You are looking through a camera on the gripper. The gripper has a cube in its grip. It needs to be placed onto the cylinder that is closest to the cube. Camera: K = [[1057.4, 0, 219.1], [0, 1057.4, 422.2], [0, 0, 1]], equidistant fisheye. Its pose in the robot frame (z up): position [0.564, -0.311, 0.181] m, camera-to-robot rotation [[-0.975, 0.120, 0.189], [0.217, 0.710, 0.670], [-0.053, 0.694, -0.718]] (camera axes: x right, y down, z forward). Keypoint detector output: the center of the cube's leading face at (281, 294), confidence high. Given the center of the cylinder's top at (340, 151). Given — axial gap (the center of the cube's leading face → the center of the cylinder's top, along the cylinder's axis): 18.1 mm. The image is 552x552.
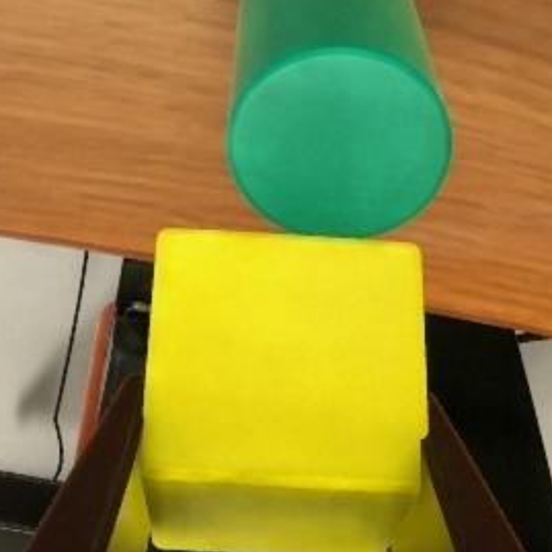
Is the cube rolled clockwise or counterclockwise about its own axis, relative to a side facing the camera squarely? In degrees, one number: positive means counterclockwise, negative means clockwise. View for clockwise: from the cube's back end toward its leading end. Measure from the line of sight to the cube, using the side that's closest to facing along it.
-3
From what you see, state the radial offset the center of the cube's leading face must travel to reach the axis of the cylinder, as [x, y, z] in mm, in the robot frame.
[-9.1, -8.2, 0.0]
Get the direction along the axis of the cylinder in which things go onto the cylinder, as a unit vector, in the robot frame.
[0.00, 0.00, -1.00]
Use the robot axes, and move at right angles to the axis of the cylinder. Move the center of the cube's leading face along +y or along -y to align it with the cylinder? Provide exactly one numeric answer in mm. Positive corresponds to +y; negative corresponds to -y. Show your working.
Move right ≈ 7.8 mm, along [-0.99, 0.14, 0.00]
Move farther from the camera ≈ -9.4 mm, along [0.14, 0.99, 0.00]
y: 7.8 × 0.14 + -9.4 × 0.99 = -8.2 mm
Answer: -8.2
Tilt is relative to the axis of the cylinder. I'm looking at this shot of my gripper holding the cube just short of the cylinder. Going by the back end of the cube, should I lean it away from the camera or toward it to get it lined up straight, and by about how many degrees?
Toward the camera, 25°
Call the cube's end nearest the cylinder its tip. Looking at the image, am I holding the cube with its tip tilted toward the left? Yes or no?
No
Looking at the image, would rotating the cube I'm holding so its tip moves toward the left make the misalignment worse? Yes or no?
No
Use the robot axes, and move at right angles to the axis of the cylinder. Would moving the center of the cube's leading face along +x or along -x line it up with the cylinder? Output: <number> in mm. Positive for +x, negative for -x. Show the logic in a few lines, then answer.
Move right ≈ 7.8 mm, along [-0.99, 0.14, 0.00]
Move farther from the camera ≈ -9.4 mm, along [0.14, 0.99, 0.00]
x: 7.8 × -0.99 + -9.4 × 0.14 = -9.0 mm
Answer: -9.0
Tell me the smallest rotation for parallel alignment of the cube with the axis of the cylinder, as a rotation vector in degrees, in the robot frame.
[25, -6, 0]
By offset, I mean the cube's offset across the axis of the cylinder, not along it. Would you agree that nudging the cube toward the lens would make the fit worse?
No
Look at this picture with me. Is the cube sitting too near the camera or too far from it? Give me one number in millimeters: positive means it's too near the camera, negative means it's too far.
-9.4 mm
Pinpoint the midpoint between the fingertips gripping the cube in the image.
(269, 397)
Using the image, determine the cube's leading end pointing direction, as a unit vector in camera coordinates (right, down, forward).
[0.06, -0.93, 0.35]
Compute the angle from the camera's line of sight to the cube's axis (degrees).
62°
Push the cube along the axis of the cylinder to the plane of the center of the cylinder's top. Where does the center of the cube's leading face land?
(282, 213)
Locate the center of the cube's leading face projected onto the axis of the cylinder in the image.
(346, 228)
